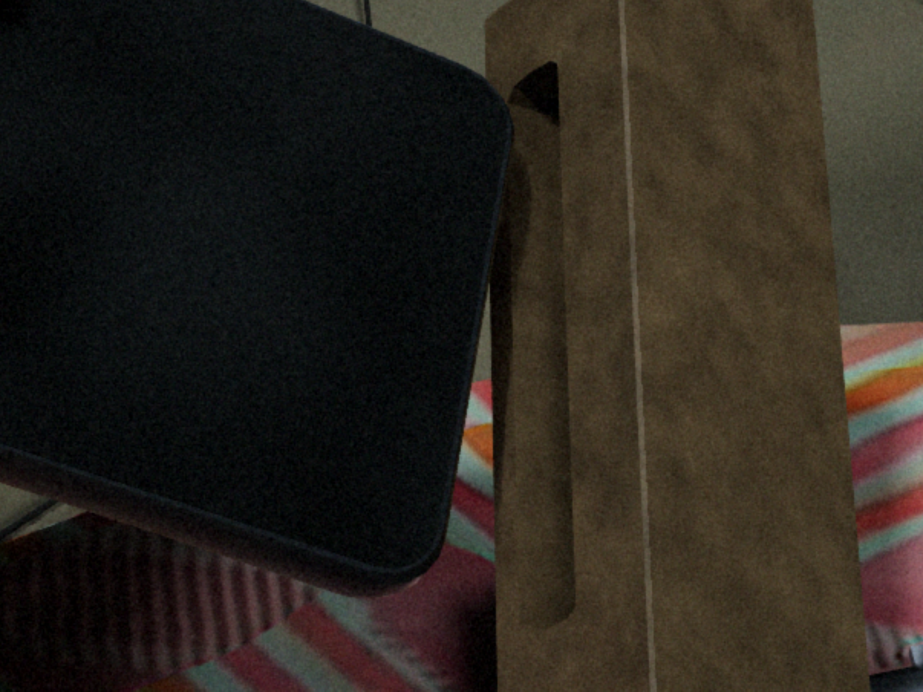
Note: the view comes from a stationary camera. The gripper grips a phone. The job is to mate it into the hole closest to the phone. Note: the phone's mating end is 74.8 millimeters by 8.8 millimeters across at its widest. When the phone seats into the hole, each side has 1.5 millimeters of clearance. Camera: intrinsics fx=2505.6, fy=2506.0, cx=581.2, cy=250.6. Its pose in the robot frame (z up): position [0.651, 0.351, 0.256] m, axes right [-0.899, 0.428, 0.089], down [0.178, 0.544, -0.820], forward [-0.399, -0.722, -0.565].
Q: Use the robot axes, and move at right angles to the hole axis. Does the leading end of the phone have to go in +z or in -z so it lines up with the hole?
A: +z
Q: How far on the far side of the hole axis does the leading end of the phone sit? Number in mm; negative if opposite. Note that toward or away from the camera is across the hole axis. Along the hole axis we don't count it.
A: 0
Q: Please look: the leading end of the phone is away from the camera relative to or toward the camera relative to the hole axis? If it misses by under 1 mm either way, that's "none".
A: none
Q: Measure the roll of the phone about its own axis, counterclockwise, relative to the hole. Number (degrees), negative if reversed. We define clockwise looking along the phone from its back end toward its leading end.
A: 0
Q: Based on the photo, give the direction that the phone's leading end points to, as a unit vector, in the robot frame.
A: [-0.86, 0.31, -0.40]
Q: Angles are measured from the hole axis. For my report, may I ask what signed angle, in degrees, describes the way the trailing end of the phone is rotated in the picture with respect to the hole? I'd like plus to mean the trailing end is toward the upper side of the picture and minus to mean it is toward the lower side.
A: +6°
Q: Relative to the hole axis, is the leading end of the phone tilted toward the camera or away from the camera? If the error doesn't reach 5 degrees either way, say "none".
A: Toward
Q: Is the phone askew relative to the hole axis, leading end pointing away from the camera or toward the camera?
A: Toward
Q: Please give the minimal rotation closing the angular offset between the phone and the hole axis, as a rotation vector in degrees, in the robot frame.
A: [-6, -1, 13]
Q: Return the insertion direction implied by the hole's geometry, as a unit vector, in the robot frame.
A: [-0.90, 0.07, -0.43]
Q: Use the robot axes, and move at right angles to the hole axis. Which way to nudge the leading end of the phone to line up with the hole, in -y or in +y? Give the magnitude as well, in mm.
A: -y, 1 mm
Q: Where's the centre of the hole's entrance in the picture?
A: [539, 336]
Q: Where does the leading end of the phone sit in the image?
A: [473, 342]
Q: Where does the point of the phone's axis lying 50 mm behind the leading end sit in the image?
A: [102, 204]
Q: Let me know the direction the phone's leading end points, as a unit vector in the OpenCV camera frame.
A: [0.87, 0.34, 0.35]
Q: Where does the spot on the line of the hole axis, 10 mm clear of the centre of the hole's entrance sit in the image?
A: [475, 319]
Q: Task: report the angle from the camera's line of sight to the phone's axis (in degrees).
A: 71 degrees
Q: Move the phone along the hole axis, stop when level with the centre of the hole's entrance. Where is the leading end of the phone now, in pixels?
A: [532, 356]
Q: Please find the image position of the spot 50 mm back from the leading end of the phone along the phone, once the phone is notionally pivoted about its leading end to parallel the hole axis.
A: [116, 252]
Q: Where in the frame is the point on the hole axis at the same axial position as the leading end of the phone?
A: [480, 320]
